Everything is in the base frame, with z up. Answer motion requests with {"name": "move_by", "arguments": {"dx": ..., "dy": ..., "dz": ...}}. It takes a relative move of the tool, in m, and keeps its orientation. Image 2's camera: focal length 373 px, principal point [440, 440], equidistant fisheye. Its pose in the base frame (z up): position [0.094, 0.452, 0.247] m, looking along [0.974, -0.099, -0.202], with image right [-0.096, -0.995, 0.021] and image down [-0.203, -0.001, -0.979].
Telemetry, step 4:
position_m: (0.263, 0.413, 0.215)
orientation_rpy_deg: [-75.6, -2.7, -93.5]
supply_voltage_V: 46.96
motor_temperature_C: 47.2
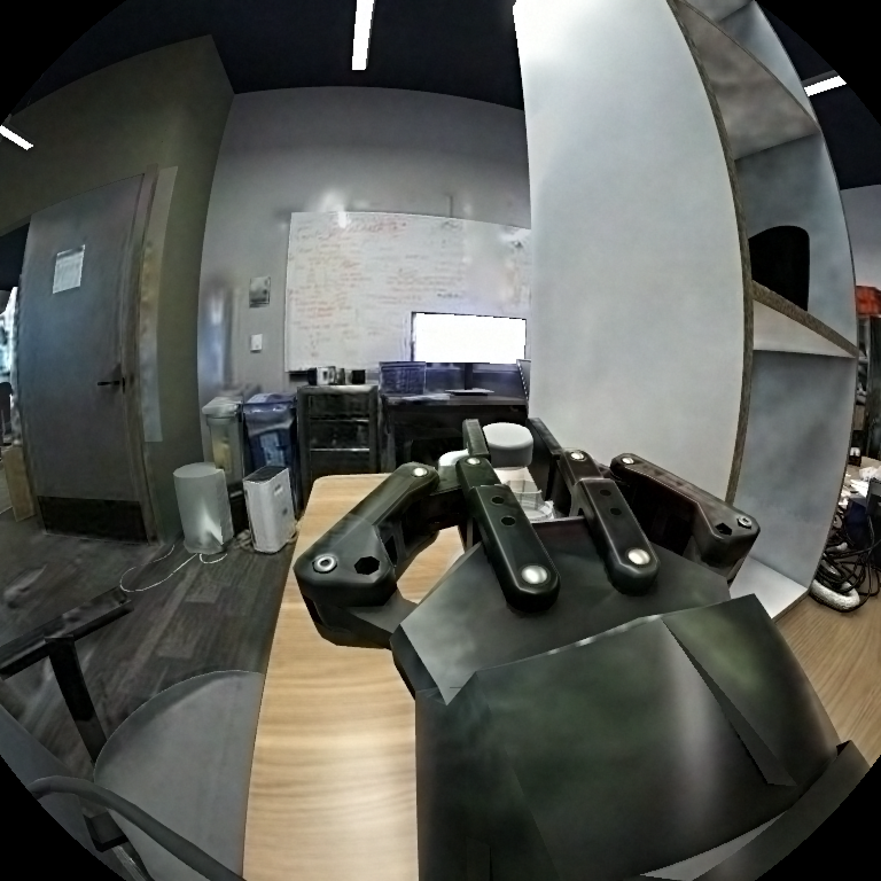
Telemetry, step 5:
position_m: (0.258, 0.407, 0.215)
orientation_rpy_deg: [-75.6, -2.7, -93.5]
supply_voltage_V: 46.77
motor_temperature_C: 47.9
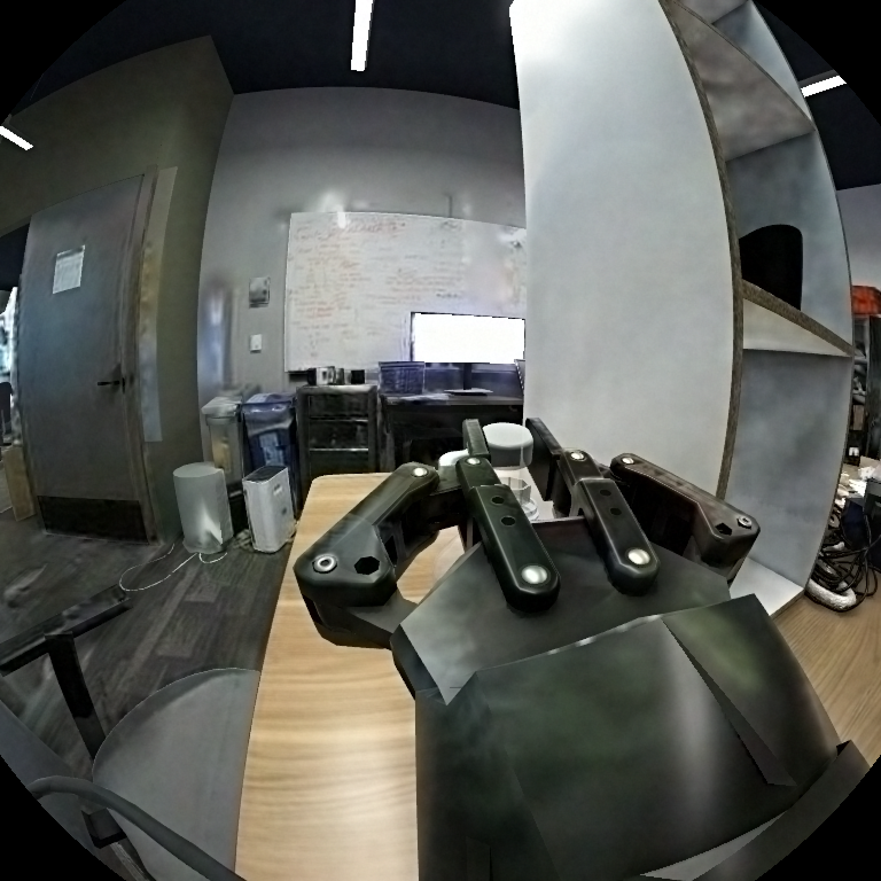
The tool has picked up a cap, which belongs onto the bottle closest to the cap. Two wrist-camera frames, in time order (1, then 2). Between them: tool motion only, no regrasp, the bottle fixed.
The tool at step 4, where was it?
(0.263, 0.413, 0.215)
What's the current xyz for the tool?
(0.258, 0.407, 0.215)
